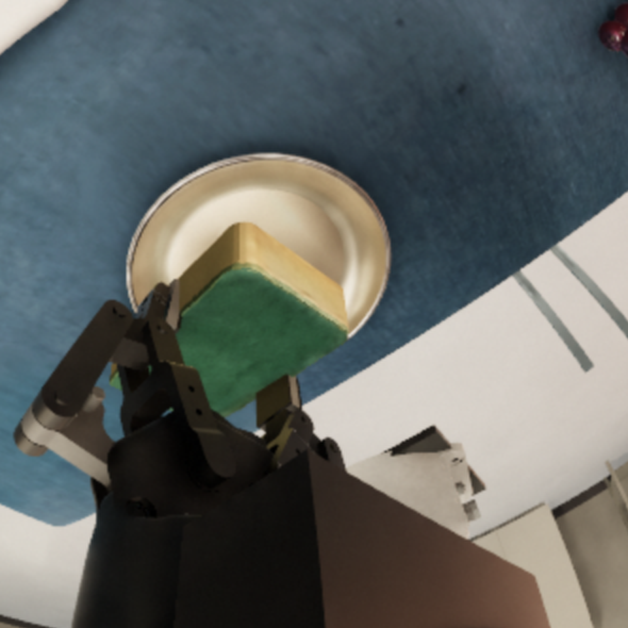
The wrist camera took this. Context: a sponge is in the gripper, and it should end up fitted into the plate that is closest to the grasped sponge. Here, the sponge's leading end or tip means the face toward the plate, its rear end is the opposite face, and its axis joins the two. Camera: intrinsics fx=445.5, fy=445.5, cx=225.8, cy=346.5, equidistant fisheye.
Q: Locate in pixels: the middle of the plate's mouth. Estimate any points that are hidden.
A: (262, 283)

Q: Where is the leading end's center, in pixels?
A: (223, 317)

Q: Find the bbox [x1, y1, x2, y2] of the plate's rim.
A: [132, 160, 385, 372]

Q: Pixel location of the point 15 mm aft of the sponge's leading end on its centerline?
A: (222, 340)

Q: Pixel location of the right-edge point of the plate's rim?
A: (386, 266)

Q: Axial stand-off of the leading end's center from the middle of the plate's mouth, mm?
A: 12.7 mm

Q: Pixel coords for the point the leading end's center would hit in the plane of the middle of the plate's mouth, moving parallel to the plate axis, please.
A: (222, 302)

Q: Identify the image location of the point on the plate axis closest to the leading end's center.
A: (266, 298)

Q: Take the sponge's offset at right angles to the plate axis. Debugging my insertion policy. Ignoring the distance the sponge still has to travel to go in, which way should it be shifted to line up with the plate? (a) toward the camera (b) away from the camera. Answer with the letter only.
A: a

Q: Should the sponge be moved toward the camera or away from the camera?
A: toward the camera

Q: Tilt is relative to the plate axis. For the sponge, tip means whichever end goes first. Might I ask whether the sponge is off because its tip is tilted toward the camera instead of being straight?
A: Yes

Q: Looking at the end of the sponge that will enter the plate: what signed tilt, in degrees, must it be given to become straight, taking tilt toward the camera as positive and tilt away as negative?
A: -7°

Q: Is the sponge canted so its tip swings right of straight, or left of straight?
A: Right
